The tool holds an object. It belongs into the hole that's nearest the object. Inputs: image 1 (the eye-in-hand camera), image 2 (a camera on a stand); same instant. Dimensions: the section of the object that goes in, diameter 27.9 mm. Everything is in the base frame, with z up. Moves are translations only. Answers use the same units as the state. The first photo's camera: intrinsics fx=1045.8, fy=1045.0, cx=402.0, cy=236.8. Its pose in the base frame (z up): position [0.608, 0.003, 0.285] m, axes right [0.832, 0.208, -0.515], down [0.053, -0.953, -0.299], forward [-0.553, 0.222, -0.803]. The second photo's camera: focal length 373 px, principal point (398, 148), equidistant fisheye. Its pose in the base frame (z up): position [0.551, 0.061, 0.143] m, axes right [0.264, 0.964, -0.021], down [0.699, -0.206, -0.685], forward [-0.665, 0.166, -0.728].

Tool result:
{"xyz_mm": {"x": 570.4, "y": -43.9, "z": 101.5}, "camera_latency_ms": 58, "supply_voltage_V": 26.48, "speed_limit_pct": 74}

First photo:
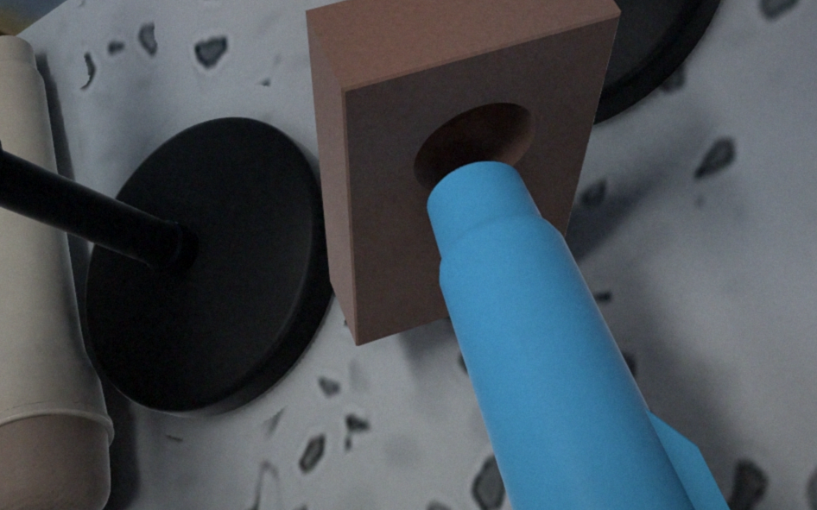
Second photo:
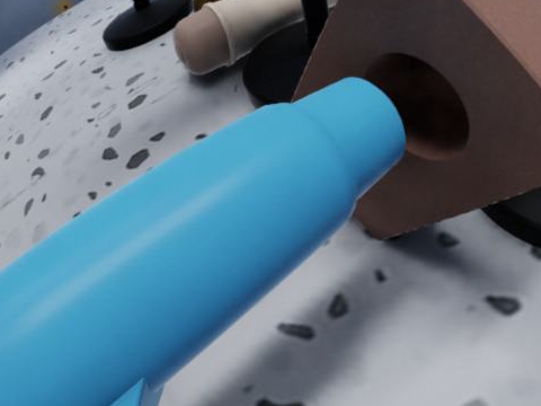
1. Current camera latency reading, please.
58 ms
